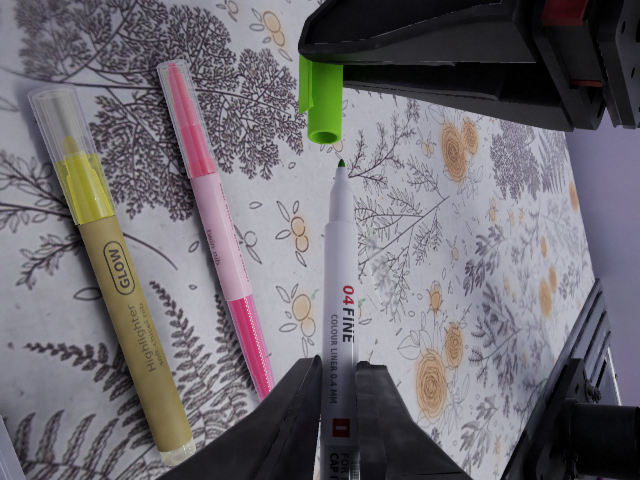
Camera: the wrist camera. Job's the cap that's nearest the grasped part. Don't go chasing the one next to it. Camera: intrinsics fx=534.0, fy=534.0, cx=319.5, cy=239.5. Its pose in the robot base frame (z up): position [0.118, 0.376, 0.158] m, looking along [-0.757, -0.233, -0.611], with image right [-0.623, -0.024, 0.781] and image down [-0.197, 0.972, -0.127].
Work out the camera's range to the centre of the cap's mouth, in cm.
17.7 cm
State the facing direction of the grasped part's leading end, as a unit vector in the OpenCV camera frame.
[0.02, -0.93, 0.35]
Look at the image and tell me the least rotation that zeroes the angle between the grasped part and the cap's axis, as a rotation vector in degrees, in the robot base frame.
[-5, 0, 6]
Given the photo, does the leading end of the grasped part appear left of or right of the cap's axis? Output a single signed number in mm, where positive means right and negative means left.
5.8
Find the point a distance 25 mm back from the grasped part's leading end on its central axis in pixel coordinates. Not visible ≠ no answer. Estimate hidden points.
(341, 231)
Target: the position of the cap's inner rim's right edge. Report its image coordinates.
(337, 137)
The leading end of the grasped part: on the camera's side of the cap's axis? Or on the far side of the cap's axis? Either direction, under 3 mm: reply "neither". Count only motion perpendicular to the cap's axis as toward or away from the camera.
neither
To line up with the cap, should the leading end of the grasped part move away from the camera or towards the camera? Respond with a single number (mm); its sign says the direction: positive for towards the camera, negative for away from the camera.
0.2
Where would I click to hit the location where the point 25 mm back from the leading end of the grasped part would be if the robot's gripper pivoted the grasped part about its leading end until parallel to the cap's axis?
(340, 234)
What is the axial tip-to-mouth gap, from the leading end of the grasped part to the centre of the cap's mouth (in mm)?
7.4
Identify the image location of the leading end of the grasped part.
(341, 159)
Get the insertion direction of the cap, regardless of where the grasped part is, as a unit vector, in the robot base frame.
[0.00, -1.00, 0.00]
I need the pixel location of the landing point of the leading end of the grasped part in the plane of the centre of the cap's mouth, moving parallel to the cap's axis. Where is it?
(342, 137)
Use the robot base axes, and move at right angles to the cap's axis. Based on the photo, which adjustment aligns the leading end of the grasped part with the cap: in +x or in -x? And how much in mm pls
3.7 mm +x
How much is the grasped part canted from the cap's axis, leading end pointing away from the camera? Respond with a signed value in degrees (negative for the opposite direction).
7
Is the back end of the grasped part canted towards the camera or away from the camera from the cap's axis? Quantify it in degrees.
7° towards
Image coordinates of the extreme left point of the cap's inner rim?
(311, 137)
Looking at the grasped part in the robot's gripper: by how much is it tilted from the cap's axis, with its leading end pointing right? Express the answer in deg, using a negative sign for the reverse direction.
0
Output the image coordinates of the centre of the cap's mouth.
(324, 137)
